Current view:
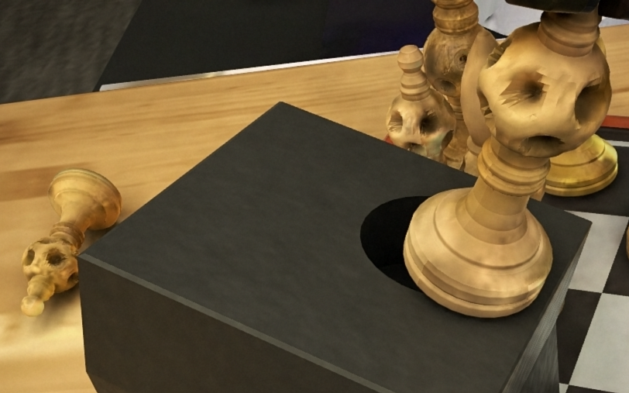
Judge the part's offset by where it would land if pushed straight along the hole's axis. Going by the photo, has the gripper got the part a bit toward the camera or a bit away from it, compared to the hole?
A bit toward the camera, 7.5 mm.
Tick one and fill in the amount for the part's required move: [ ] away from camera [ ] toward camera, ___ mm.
Away from camera, 7.5 mm
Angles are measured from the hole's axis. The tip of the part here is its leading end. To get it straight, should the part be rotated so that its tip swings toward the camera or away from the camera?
Toward the camera
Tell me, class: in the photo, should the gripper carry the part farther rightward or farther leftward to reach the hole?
It should carry it farther leftward.
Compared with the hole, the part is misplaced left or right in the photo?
Right
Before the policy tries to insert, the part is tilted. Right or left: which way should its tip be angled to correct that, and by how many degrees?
Right, 4 degrees
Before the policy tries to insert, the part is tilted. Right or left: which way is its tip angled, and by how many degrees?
Left, 4 degrees
